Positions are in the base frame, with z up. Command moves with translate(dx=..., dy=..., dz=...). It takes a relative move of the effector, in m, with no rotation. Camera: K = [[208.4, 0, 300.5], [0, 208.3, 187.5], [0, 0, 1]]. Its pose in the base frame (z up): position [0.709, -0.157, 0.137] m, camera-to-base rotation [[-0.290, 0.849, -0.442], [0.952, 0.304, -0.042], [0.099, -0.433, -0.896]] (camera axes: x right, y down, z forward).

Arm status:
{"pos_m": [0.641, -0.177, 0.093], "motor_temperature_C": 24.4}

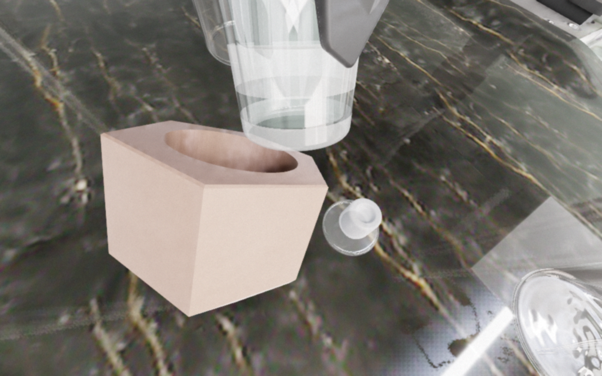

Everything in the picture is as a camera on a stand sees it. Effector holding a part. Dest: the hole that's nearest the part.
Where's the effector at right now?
[0.641, -0.177, 0.093]
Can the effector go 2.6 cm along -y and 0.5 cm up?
translate(dx=0.000, dy=-0.026, dz=0.005)
